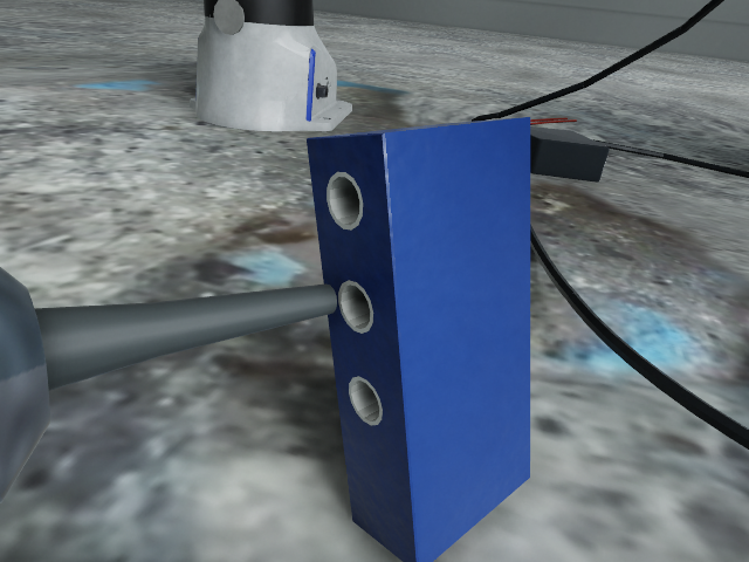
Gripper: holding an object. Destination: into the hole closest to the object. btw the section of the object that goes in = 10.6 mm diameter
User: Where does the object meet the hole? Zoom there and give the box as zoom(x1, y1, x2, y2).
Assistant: zoom(160, 190, 400, 430)
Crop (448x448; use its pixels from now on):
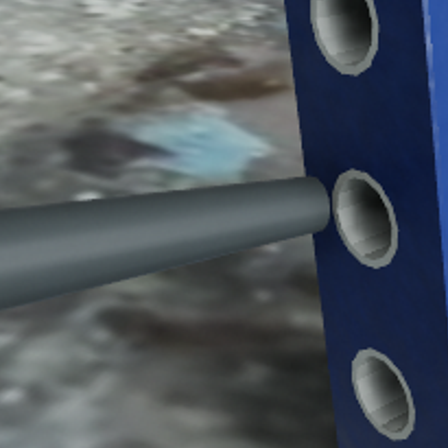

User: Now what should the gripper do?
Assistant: Swing the object's rear end 7° toward the bottom of the picture, pivoting on its leading end. Shift the object 4 mm toward the bottom of the picture and 5 mm to the near side. Then slide it straight in.

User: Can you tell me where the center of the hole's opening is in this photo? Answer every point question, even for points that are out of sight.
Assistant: [363, 219]

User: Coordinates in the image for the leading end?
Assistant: [313, 203]

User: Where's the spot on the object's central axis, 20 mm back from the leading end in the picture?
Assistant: [176, 228]

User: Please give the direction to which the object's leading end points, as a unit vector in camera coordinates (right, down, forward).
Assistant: [0.77, -0.13, 0.62]

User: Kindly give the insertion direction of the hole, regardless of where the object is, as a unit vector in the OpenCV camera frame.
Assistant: [0.75, -0.26, 0.61]

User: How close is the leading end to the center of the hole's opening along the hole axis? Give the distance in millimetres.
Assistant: 3 mm

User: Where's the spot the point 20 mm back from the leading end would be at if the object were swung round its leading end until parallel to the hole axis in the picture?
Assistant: [181, 249]

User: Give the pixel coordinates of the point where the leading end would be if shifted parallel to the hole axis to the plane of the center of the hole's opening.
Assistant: [332, 197]

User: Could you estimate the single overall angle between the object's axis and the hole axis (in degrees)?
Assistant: 8
